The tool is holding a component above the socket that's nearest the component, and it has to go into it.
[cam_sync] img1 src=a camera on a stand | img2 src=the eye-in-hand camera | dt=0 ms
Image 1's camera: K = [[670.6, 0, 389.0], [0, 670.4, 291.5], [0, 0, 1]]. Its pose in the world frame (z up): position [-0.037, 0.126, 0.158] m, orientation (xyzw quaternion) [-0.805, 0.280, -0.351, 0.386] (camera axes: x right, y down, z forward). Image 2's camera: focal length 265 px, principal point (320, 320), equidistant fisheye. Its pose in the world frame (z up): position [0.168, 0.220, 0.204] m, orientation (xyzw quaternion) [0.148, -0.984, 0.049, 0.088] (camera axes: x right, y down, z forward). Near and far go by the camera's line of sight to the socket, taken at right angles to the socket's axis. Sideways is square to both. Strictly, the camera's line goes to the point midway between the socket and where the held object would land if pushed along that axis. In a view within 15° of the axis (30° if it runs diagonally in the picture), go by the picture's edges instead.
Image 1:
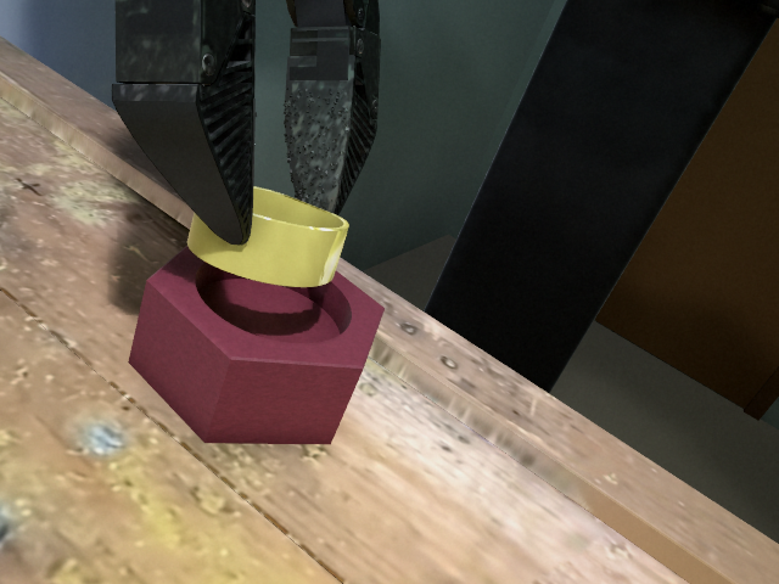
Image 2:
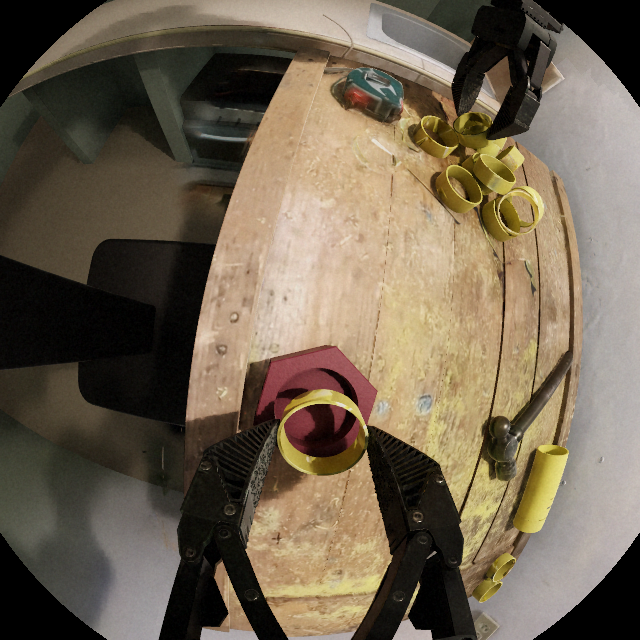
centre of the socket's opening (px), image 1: (276, 294)
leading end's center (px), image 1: (262, 259)
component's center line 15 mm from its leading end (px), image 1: (272, 219)
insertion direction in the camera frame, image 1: [-0.35, 0.82, 0.45]
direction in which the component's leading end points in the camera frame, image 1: [-0.30, 0.91, 0.28]
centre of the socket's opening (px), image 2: (317, 409)
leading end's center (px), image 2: (321, 426)
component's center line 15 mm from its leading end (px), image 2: (322, 437)
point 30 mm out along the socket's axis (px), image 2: (327, 423)
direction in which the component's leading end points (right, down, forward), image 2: [-0.02, -0.05, 1.00]
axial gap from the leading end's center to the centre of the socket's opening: 10 mm
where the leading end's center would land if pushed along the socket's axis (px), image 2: (318, 421)
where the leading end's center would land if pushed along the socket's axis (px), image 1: (254, 283)
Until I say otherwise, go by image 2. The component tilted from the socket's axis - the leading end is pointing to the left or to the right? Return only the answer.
right
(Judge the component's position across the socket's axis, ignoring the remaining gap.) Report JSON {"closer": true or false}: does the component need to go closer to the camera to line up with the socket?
{"closer": true}
